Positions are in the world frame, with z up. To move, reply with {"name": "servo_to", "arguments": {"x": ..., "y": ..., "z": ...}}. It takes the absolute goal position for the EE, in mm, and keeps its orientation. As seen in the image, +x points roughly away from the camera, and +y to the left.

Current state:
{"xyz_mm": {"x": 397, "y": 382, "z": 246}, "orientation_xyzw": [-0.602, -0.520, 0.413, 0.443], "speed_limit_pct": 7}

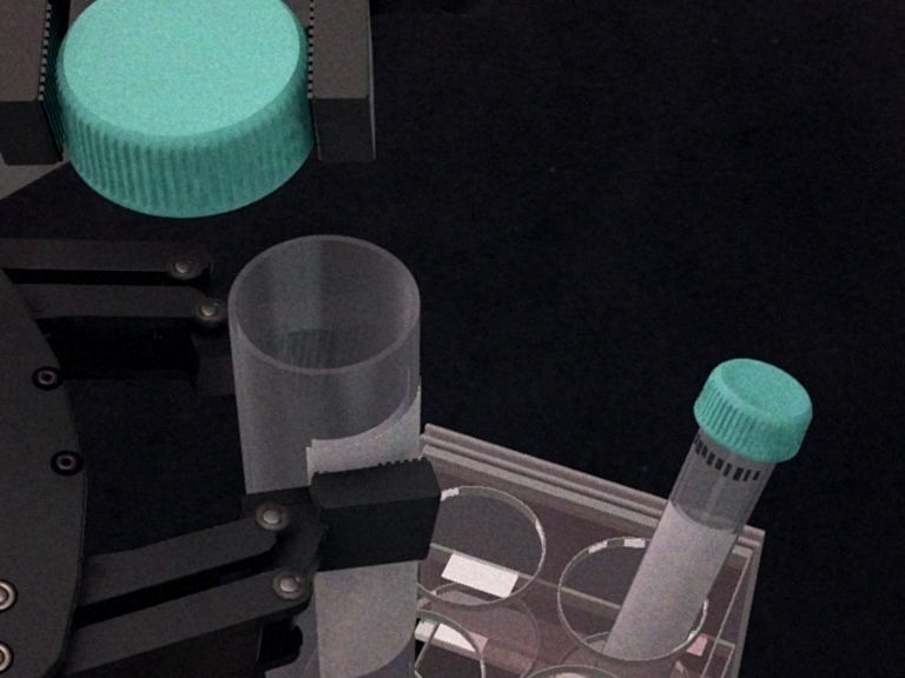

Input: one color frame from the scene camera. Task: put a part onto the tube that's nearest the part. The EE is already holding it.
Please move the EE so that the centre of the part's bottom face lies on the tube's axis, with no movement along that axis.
{"name": "servo_to", "arguments": {"x": 393, "y": 366, "z": 246}}
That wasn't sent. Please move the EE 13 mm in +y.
{"name": "servo_to", "arguments": {"x": 397, "y": 395, "z": 246}}
